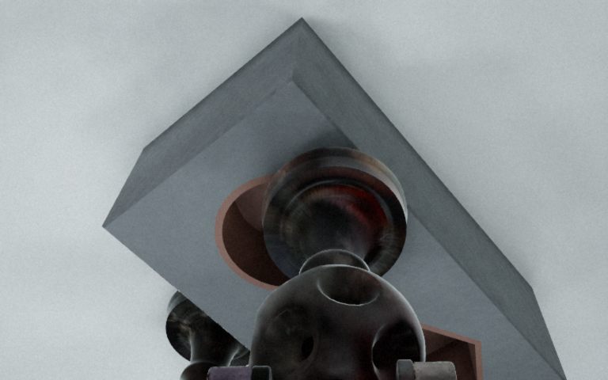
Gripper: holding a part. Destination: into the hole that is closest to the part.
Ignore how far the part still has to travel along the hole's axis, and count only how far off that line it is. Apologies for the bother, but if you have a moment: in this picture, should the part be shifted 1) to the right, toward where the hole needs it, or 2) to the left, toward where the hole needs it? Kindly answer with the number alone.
2

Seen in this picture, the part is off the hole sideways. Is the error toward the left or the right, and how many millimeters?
Toward the right, 9.9 mm

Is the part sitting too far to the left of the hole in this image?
No

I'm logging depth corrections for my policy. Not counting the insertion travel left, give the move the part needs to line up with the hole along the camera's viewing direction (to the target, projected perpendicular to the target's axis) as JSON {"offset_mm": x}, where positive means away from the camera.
{"offset_mm": 14.4}

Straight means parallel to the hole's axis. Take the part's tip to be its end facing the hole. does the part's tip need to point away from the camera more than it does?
no

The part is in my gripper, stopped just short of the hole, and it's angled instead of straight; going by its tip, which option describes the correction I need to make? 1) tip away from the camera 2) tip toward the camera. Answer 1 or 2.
2

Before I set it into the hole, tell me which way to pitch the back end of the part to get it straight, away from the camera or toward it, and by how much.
Away from the camera by 7°
